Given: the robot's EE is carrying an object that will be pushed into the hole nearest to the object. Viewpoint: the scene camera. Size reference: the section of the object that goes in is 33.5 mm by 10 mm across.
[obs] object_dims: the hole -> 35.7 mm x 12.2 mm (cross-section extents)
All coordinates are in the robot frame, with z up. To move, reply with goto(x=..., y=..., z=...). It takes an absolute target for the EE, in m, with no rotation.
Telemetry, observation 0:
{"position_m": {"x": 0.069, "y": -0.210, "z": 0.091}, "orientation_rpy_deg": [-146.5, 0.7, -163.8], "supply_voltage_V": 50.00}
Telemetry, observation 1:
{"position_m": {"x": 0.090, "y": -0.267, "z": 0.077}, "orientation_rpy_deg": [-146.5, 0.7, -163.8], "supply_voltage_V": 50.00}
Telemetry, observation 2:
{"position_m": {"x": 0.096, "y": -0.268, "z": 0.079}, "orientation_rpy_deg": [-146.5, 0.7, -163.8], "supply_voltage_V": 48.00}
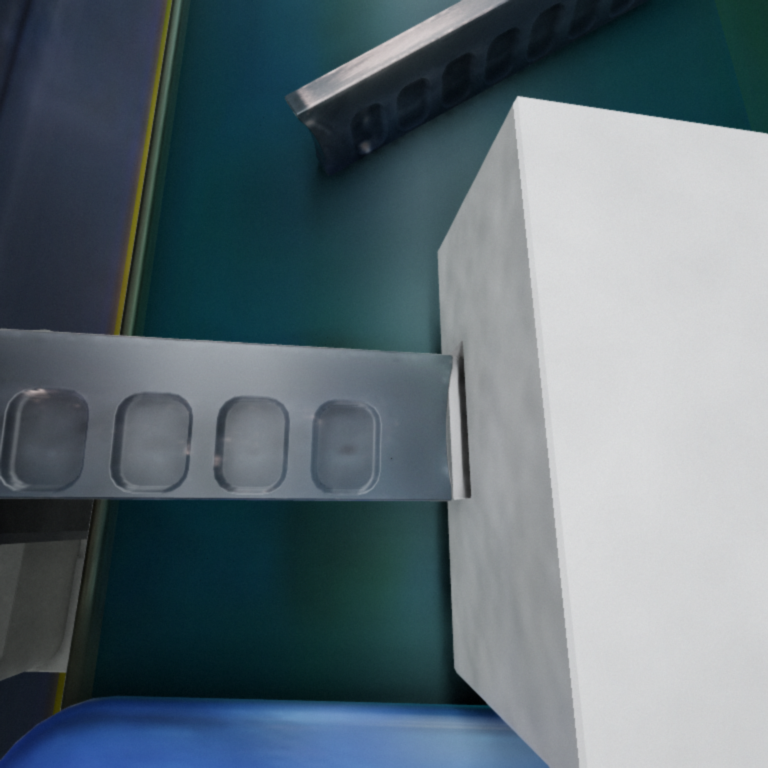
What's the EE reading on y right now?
-0.268 m
